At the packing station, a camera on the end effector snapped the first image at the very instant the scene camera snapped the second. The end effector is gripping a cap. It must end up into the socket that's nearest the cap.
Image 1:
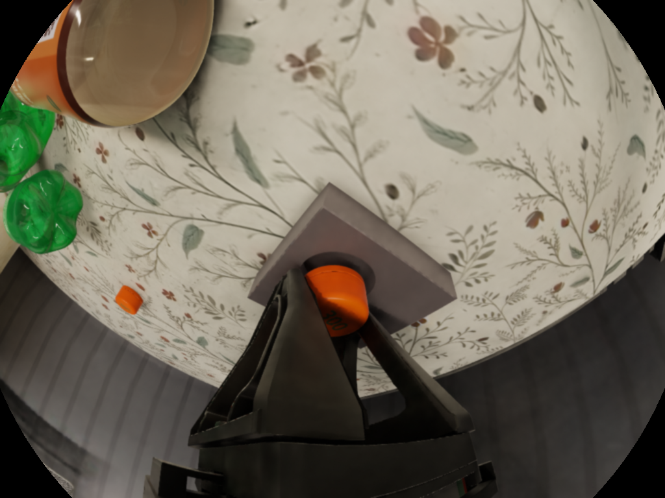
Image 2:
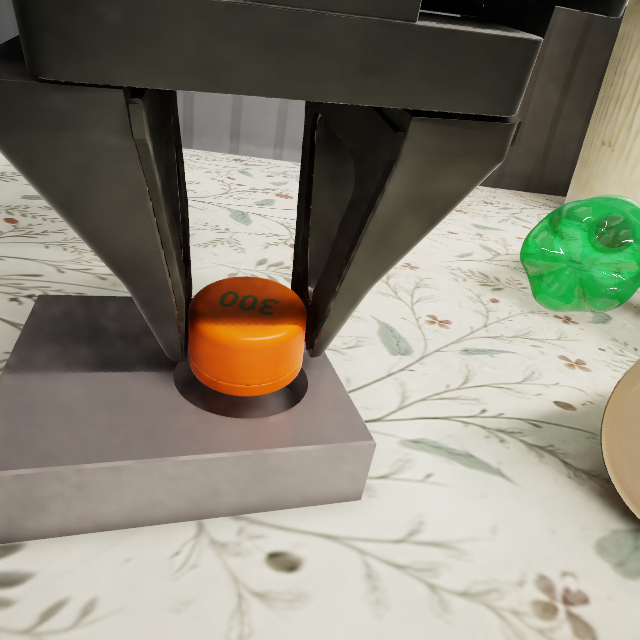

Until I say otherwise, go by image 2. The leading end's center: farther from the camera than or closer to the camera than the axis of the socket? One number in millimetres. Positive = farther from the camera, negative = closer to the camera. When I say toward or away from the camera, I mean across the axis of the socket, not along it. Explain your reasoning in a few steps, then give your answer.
Image 2: leading end at (246, 357), socket at (242, 375)
Image 1: leading end at (331, 289), socket at (336, 280)
Let g be the gap along the axis, d the offset away from image 2's camera, and s the offset to the right in image 2
s ≈ 0.6 mm
In image 2 it looks 5.2 mm out along the axis: 0.83 g + 0.56 d = 5.2
In image 1 it looks -1.7 mm across the axis (right is positive): -0.7 d - 0.72 s = -1.7
Solving: g = 5.0 mm, d = 1.8 mm
Answer: 1.8
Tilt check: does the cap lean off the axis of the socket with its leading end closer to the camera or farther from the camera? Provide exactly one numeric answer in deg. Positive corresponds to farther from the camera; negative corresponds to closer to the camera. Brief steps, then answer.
Leading end at (246, 357)
10 mm back along its center line: (247, 328)
If it were straight, that would be at (250, 324)
The difference has a component of 2.9 px closer to the camera
At about 1.81 px/mm, that's 2.9 / 1.81 = 1.6 mm
Its tail end leans asin(1.6 / 10) = 9° that way, so its leading end points farther from the camera
Answer: 9
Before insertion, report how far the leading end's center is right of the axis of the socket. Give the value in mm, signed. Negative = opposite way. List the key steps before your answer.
Leading end at (246, 357), socket at (242, 375)
Gap along the axis ≈ 5.0 mm
Pushed straight in, it lands at (245, 372)
Its miss has a component of 2.2 px right
Scale that way ≈ 3.67 px/mm
Offset = 2.2 / 3.67 = 0.6 mm
Answer: 0.6
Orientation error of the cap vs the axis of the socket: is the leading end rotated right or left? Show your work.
Leading end at (246, 357)
10 mm back along its center line: (247, 328)
If it were straight, that would be at (250, 324)
The difference has a component of 2.1 px left
At about 3.86 px/mm, that's 2.1 / 3.86 = 0.5 mm
Its tail end leans asin(0.5 / 10) = 3° that way, so its leading end points right
Answer: right
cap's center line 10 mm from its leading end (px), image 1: (332, 306)
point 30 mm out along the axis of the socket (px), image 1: (329, 336)
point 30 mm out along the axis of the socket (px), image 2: (253, 274)
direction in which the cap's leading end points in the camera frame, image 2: [-0.12, 0.80, 0.59]
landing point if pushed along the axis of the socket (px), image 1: (332, 280)
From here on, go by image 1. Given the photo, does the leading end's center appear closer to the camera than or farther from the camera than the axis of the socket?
farther
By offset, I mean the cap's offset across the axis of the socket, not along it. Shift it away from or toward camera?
Toward
